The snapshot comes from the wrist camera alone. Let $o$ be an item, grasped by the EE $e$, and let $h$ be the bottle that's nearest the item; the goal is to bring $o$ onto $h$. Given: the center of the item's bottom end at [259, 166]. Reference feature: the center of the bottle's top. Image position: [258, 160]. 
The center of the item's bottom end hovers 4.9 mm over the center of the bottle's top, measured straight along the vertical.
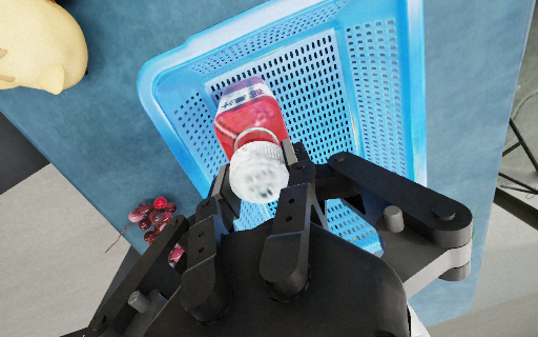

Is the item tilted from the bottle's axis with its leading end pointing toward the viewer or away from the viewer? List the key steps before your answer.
Leading end at [259, 166]
10 mm back along its center line: [260, 175]
If it were straight, that would be at [261, 173]
The difference has a component of 2.0 px away from the viewer
At about 1.33 px/mm, that's 2.0 / 1.33 = 1.5 mm
Its rear end leans asin(1.5 / 10) = 9° that way, so its leading end points toward the viewer
Final answer: toward
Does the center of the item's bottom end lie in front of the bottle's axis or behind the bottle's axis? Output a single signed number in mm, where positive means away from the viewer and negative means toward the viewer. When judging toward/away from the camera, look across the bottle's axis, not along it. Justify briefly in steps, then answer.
Leading end at [259, 166], bottle at [258, 160]
Gap along the axis ≈ 4.9 mm
Pushed straight on, it lands at [259, 163]
Its miss has a component of 2.7 px away from the viewer
Scale that way ≈ 1.27 px/mm
Offset = 2.7 / 1.27 = 2.1 mm
Final answer: 2.1
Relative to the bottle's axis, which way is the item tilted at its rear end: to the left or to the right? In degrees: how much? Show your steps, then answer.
Leading end at [259, 166]
10 mm back along its center line: [260, 175]
If it were straight, that would be at [261, 173]
The difference has a component of 0.7 px to the left
At about 1.55 px/mm, that's 0.7 / 1.55 = 0.5 mm
Its rear end leans asin(0.5 / 10) = 3° that way, so its leading end points to the right
Final answer: left, 3 deg
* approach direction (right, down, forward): [-0.12, -0.48, 0.87]
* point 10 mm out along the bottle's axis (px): [260, 167]
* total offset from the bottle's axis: 2.1 mm
